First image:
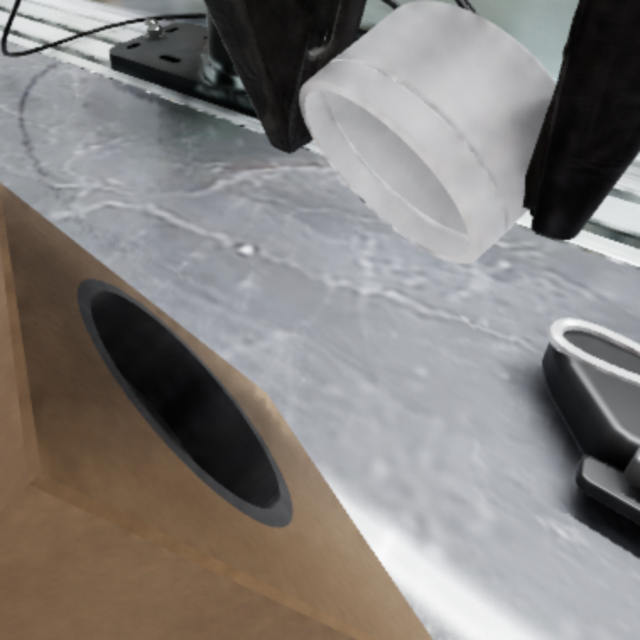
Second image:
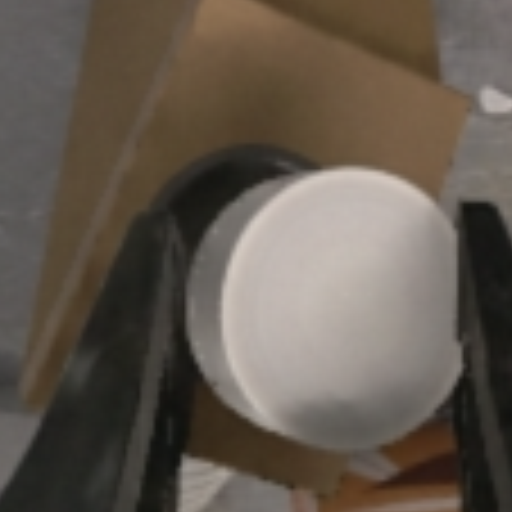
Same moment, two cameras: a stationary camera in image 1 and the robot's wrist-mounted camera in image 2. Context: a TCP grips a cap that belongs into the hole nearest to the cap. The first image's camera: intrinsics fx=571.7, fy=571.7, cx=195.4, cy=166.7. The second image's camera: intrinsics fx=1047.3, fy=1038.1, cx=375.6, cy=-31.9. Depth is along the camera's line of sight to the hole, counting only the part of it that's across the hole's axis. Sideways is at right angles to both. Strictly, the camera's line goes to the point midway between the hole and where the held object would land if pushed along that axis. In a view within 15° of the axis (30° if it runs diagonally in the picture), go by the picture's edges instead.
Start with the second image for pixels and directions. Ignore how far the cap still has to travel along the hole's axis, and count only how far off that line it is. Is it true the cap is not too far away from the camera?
Yes

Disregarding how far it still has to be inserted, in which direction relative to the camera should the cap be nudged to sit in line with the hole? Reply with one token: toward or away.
away

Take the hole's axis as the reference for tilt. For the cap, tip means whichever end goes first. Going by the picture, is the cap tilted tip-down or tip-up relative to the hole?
tip-down

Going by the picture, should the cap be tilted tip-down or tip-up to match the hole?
tip-up

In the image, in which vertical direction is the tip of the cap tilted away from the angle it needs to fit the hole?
Down
